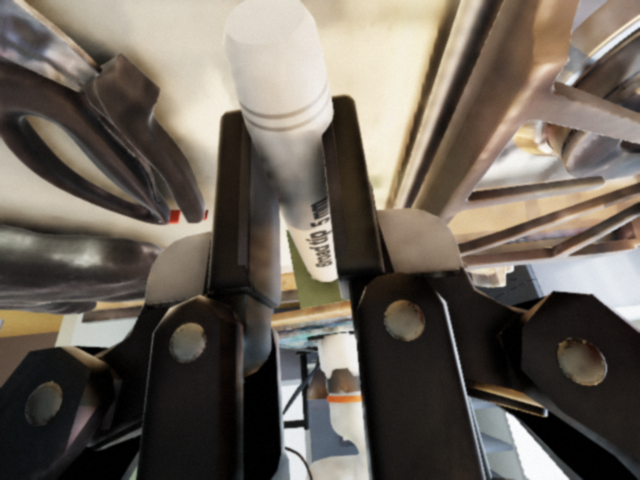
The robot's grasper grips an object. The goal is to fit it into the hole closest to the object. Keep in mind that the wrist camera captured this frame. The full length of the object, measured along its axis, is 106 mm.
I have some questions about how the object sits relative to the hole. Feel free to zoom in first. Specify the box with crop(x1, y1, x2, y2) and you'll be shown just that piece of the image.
crop(250, 170, 450, 370)
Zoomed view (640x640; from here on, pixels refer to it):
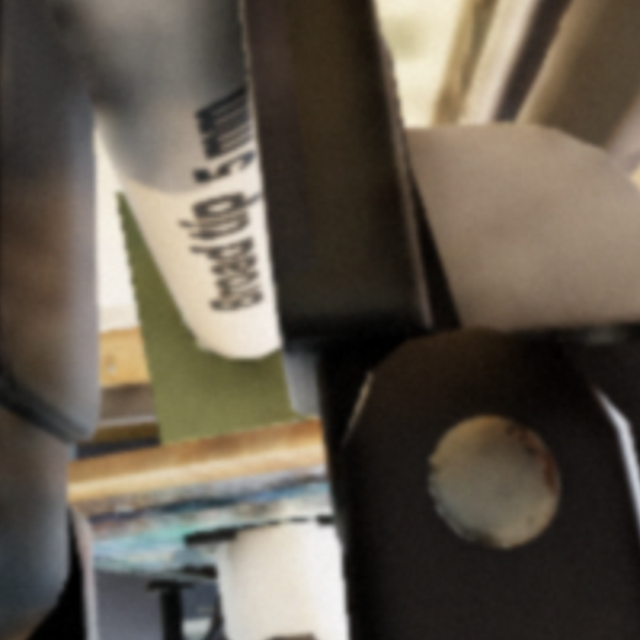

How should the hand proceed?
Tilt the object's tail end 4 degrees to the right and 20 degrees toward the bottom of the picture, pivoting on its leading end. Shift the object 0.6 mm toward the bottom of the picture. Then guide it straight in.
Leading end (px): x=243, y=299
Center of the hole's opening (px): x=242, y=302
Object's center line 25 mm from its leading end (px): x=227, y=236
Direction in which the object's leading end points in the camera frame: [0.10, 0.39, 0.92]

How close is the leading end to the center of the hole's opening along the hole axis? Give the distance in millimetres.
Can't tell exactly from nearly end-on: probably 0 to 14 mm. A side view would help.
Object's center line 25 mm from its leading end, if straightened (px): x=240, y=307
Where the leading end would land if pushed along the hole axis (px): x=243, y=298
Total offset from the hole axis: 0.7 mm
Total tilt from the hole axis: 21 degrees
